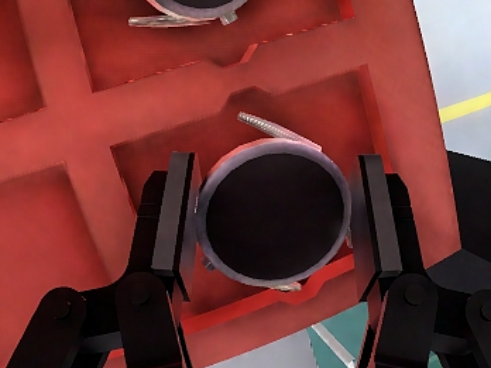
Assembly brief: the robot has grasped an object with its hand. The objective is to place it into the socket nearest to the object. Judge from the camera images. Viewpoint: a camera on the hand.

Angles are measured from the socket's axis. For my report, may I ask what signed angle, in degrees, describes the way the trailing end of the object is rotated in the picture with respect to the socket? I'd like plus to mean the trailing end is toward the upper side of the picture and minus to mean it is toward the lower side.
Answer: -5°
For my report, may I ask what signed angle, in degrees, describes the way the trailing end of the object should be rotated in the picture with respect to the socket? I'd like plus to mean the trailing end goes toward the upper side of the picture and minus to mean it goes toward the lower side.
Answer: +5°
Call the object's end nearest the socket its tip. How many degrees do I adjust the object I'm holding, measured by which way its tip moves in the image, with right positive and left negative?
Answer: -6°
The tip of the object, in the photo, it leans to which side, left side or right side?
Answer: right
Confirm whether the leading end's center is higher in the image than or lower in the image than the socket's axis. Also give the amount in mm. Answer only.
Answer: Higher, 4 mm
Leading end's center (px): [269, 206]
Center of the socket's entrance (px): [276, 204]
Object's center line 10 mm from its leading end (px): [276, 219]
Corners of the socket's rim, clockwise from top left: [103, 132], [365, 51], [408, 251], [187, 345]
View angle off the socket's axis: 25°
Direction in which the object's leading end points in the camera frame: [-0.18, -0.12, 0.98]
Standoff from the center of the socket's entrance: 14 mm
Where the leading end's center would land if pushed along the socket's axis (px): [257, 194]
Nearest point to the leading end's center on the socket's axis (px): [289, 217]
